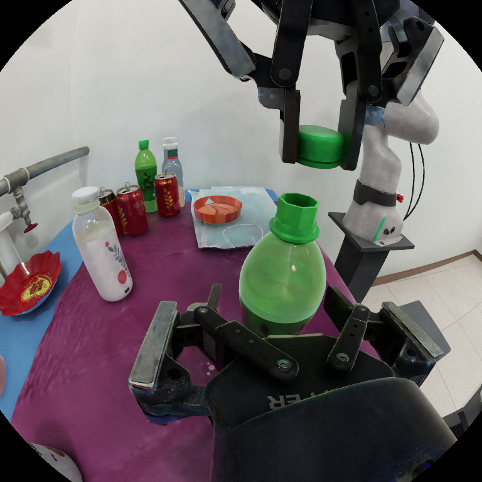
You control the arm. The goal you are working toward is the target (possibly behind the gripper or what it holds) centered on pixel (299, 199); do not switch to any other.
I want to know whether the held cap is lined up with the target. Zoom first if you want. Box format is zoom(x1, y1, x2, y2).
zoom(210, 110, 340, 240)
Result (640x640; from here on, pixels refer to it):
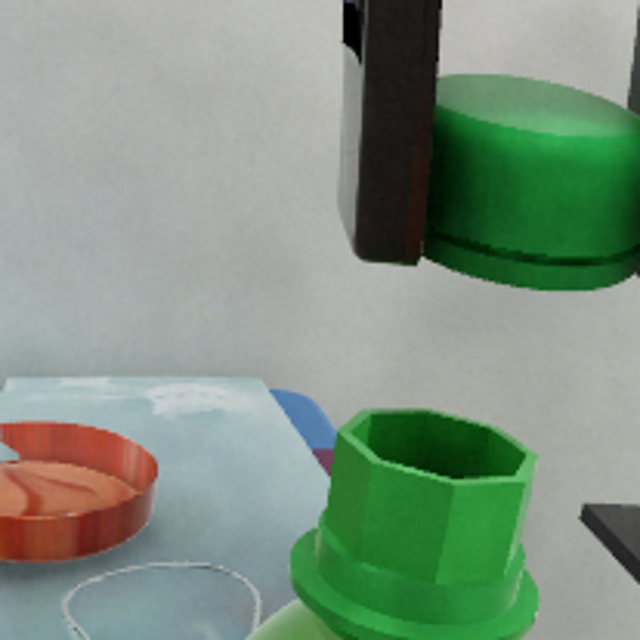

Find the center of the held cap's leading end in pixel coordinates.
[515, 234]

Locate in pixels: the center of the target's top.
[439, 442]

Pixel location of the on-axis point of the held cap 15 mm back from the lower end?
[530, 114]

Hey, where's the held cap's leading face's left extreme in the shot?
[390, 214]

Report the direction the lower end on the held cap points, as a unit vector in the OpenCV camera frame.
[0.06, 0.68, 0.73]

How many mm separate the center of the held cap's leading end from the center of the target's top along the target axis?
24.7 mm

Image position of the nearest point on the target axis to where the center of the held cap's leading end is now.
[471, 236]

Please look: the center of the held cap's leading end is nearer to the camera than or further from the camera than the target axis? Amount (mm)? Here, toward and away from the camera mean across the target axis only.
Further, 8.2 mm

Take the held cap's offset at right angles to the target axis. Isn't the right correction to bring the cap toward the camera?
Yes

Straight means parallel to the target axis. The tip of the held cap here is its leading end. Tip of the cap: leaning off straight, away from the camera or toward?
Away

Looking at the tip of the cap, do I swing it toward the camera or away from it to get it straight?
Toward

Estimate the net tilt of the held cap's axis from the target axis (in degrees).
14 degrees
